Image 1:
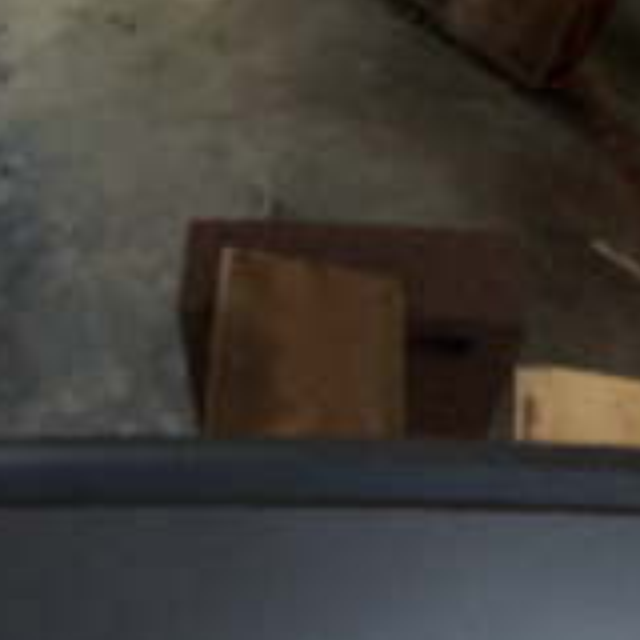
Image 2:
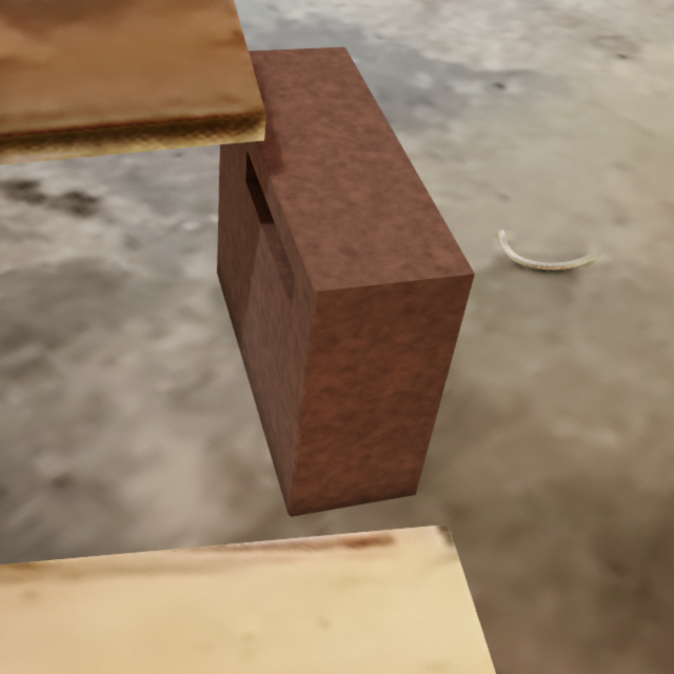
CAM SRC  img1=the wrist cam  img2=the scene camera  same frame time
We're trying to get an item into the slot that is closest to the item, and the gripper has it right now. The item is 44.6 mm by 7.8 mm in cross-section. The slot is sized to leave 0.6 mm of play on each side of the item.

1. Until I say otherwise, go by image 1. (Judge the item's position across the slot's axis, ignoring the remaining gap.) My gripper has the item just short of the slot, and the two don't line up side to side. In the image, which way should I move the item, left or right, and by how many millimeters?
Right, 18.5 mm

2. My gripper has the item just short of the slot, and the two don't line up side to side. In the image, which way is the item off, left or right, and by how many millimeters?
Left, 18.5 mm

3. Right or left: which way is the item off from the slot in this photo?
It's off to the left.

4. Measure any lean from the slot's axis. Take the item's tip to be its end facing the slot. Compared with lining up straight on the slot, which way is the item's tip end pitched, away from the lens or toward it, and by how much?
Toward the lens, 2.3°

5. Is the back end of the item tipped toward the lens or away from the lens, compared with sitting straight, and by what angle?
Away from the lens, 2.3°

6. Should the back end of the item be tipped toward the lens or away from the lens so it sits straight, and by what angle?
Toward the lens, 2.3°

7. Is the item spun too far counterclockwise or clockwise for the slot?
Clockwise

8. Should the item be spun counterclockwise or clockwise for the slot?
Counterclockwise

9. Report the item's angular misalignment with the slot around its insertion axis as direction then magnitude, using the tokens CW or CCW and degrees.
CW 11.6

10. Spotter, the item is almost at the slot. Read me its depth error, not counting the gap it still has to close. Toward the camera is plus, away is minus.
+31.7 mm
